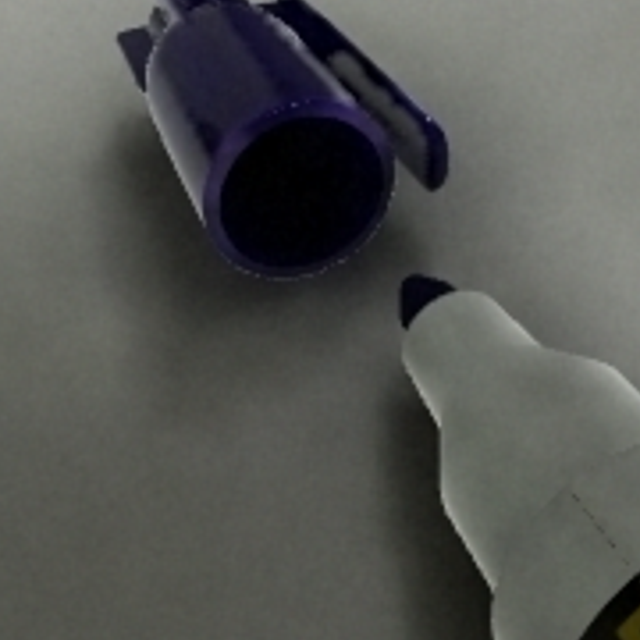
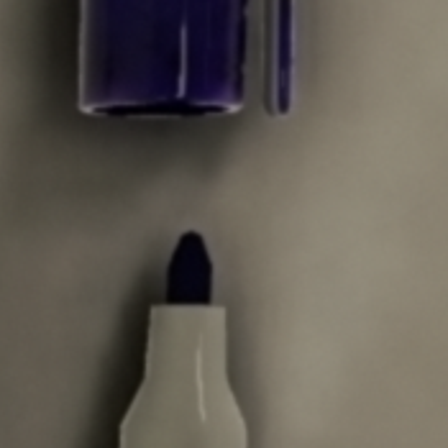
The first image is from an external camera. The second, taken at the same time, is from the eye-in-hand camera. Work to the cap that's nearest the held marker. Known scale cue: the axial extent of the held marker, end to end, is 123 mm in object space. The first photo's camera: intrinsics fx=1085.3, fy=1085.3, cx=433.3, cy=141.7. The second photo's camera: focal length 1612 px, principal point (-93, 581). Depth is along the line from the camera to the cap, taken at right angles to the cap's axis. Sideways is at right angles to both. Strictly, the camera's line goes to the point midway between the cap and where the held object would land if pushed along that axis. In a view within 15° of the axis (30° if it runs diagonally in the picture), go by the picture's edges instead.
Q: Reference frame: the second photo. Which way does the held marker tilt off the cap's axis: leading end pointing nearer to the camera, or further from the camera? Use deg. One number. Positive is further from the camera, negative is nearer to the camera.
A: 4
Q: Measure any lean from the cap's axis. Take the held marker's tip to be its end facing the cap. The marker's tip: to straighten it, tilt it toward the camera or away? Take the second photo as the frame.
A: Toward, by 4°.
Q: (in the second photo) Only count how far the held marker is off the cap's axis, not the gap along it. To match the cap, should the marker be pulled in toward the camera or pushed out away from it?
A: Pulled in
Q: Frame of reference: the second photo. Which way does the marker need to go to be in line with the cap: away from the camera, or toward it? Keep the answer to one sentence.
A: It needs to go toward the camera.
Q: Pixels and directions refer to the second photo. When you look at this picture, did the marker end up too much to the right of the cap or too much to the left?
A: right
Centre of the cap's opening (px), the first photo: (303, 194)
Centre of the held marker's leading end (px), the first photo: (410, 283)
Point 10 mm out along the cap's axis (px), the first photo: (349, 261)
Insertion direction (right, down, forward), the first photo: [-0.41, -0.43, 0.80]
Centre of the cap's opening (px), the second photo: (160, 109)
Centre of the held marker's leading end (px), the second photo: (191, 230)
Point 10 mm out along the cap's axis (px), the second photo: (156, 216)
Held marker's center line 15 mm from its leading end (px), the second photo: (185, 383)
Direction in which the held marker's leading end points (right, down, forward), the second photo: [0.02, -0.99, -0.12]
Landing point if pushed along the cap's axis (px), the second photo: (196, 112)
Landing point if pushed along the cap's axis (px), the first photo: (354, 207)
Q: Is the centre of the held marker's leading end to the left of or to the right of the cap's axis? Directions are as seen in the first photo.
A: Right
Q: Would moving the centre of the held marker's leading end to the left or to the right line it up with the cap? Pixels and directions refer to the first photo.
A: Left
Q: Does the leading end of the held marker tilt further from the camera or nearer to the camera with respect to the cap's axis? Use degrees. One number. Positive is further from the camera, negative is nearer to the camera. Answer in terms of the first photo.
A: 4
